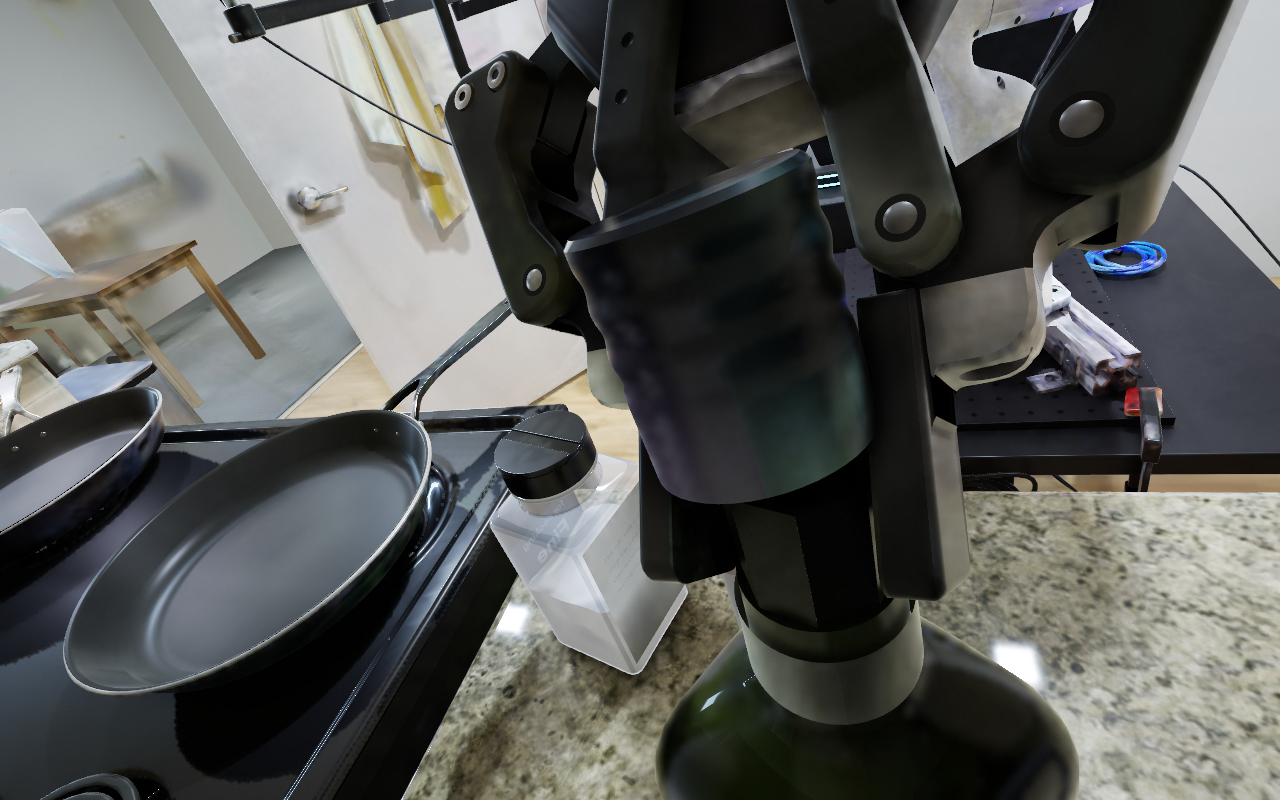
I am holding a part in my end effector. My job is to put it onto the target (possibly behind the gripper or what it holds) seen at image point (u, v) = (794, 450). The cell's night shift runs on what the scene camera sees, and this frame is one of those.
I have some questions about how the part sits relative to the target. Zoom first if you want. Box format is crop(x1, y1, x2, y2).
crop(500, 170, 1060, 730)
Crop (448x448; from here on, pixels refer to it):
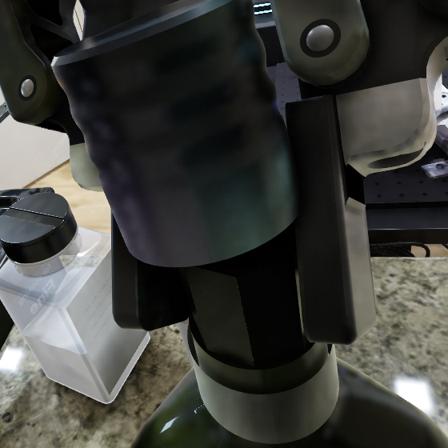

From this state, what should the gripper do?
Swing the part's rear end 6° right and 13° closer to the camera, pivoting on its bottom. Move the part 4 mm right and 4 mm farther from the camera. Then guide it straight on.

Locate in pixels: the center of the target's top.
(235, 224)

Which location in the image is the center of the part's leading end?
(210, 213)

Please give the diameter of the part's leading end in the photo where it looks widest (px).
184

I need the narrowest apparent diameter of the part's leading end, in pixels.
82

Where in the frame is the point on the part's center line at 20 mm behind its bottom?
(173, 106)

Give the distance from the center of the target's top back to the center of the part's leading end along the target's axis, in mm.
7

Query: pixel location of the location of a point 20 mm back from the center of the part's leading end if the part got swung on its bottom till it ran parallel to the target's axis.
(187, 113)

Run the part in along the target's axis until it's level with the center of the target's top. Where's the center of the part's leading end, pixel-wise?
(216, 242)

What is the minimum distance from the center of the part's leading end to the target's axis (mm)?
5
